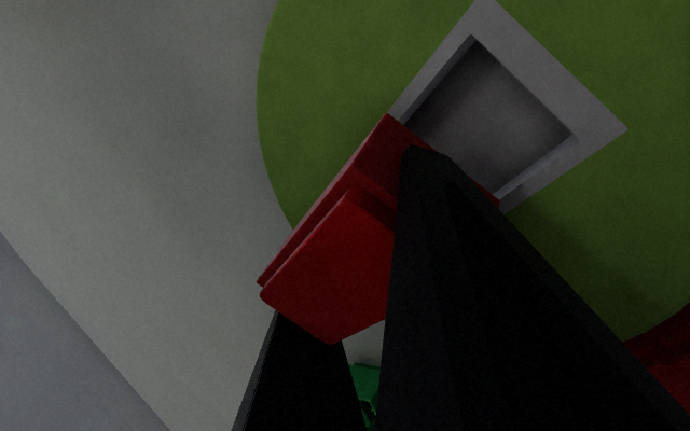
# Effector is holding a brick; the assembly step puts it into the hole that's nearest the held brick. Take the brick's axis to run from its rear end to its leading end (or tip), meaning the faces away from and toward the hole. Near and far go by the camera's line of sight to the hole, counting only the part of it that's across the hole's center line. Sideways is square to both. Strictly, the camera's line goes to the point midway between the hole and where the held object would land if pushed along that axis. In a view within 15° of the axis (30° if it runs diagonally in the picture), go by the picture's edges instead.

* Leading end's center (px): [371, 223]
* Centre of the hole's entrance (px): [428, 176]
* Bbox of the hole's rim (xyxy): [332, 33, 580, 270]
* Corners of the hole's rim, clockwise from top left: [470, 33], [580, 140], [400, 270], [332, 199]
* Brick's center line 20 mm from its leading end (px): [341, 279]
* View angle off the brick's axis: 50°
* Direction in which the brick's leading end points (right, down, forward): [0.40, -0.67, 0.63]
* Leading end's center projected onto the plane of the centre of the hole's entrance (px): [392, 203]
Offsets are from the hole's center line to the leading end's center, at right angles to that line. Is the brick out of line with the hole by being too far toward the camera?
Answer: No
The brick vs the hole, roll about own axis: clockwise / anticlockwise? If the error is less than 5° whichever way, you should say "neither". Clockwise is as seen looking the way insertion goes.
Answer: neither
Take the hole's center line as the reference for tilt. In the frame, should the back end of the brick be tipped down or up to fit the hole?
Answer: up
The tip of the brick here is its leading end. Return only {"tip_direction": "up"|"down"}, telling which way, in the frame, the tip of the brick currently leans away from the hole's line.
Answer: {"tip_direction": "up"}
